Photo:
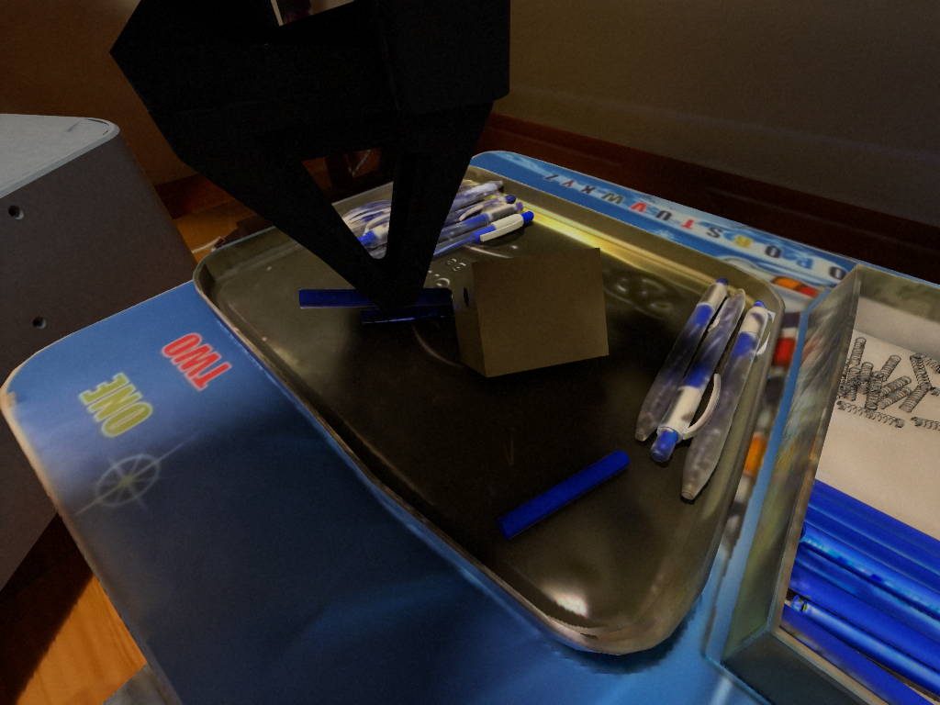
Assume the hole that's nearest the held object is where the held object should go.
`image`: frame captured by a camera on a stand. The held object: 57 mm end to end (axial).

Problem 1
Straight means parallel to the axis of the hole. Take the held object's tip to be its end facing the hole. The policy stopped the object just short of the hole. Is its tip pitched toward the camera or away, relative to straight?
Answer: Its tip is pitched away from the camera.
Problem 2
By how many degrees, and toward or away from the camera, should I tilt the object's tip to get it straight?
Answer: 6 degrees, toward the camera.
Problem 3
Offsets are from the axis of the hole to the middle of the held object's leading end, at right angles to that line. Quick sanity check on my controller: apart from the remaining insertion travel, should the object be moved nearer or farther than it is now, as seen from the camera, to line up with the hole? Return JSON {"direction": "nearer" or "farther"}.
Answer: {"direction": "nearer"}
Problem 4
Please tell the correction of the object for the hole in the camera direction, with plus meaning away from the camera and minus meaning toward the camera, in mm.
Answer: -9.9 mm
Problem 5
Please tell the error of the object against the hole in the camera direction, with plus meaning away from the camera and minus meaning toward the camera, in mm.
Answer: +9.9 mm
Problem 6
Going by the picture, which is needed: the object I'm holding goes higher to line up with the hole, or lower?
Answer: lower
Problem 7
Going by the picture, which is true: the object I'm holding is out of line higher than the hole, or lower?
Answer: higher
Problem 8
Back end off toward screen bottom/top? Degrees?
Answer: Toward screen top, 6°
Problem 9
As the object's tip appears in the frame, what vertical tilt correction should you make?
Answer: Tip tilted up
